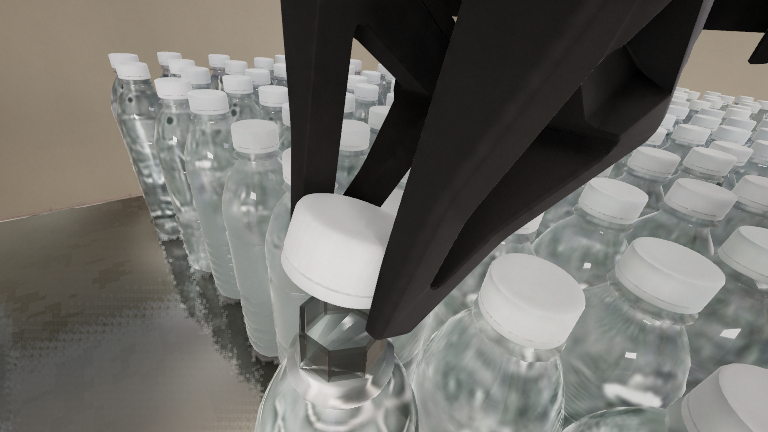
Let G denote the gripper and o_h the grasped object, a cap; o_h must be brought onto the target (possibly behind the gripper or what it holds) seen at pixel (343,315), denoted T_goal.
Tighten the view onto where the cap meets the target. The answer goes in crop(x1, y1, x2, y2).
crop(220, 150, 480, 410)
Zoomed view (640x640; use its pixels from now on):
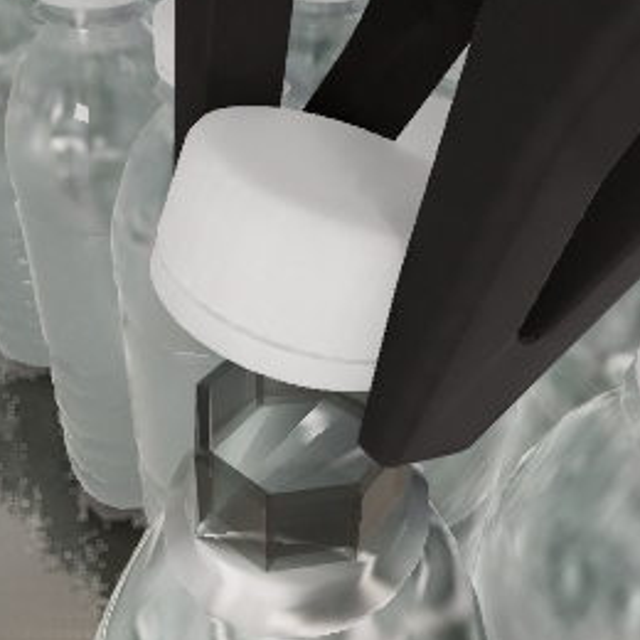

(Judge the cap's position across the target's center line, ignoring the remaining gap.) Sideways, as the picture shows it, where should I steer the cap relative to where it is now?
Further right

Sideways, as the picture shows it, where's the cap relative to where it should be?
Too far left

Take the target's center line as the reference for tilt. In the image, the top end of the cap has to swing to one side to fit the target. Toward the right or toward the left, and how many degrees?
Toward the left, 16°

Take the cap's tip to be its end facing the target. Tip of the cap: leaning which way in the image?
Left

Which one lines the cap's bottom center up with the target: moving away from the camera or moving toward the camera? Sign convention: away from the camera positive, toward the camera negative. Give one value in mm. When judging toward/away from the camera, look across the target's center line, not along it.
-1.7

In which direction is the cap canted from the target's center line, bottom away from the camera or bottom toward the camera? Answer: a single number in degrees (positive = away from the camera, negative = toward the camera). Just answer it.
-12

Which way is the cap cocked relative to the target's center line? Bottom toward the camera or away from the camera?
Toward

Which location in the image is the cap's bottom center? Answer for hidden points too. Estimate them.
(300, 295)

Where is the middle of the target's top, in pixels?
(303, 407)

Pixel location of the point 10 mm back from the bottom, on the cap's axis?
(332, 205)

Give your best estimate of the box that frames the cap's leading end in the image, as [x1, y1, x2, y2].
[148, 222, 437, 394]

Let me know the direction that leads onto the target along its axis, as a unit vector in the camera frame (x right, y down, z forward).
[-0.09, 0.85, 0.53]

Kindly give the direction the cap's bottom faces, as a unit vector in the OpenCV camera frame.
[-0.34, 0.89, 0.30]

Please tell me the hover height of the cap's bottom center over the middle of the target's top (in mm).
13.9 mm

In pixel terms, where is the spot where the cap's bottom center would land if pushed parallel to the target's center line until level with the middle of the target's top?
(297, 394)
